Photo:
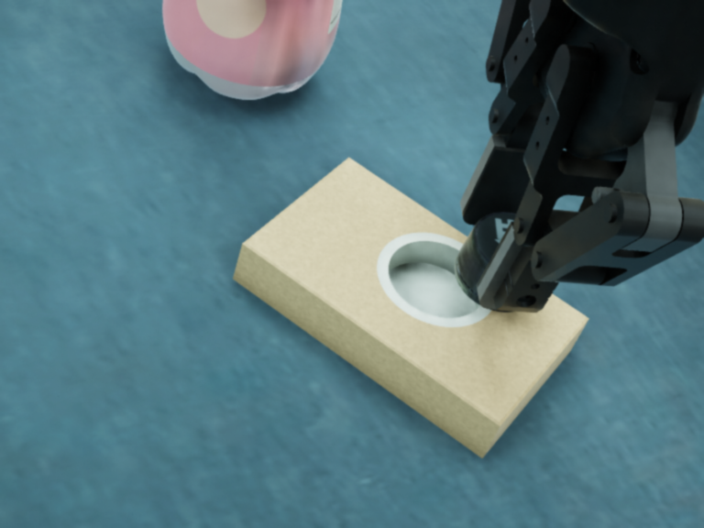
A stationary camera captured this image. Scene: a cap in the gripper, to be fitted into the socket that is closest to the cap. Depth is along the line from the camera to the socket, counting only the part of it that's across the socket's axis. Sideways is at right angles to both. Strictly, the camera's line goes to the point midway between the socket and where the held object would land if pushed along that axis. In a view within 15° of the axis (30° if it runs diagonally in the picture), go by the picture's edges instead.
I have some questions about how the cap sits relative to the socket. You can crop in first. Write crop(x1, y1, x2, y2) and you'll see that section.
crop(320, 40, 680, 400)
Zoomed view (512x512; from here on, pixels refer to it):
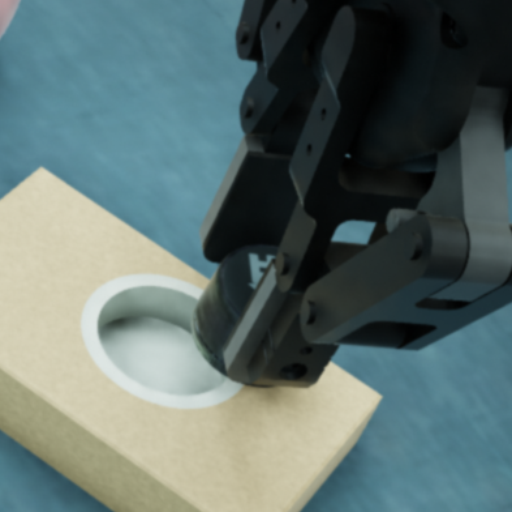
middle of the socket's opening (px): (167, 339)
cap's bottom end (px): (249, 337)
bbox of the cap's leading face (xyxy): [190, 287, 309, 388]
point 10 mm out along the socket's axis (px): (179, 311)
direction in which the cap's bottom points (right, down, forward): [-0.25, 0.60, 0.76]
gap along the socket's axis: 3 mm
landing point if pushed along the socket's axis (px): (246, 345)
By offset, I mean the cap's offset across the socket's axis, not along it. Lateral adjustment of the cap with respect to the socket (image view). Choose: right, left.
Left
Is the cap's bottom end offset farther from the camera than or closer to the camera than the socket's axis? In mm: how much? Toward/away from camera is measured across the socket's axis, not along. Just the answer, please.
10 mm farther
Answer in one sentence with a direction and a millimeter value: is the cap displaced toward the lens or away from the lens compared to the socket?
It is displaced 10 mm away from the lens.
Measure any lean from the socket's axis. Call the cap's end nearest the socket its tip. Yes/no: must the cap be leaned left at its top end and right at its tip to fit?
yes
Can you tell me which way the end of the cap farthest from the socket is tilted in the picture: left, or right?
Right
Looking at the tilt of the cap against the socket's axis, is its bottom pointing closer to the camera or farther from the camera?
farther
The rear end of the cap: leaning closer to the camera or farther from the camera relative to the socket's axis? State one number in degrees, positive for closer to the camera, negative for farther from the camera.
+4.1
